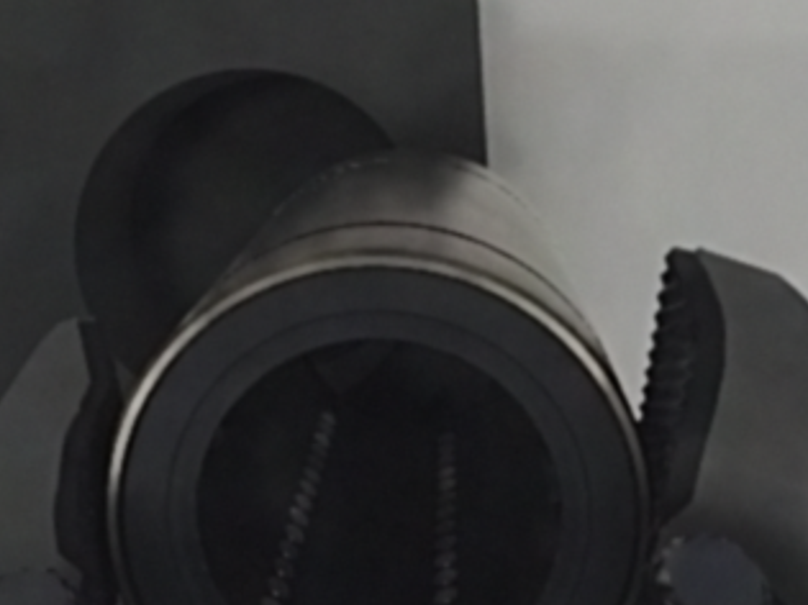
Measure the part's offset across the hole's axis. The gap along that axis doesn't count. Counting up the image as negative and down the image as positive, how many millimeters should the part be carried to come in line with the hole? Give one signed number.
-10 mm
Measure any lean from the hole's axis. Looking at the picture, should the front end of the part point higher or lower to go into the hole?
lower
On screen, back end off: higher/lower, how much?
Lower, 6°
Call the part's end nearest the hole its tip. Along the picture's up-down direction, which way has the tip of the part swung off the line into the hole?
Upward
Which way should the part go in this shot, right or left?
It should go left.
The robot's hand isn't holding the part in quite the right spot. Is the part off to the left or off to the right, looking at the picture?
It's off to the right.
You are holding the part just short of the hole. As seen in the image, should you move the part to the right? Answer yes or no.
No
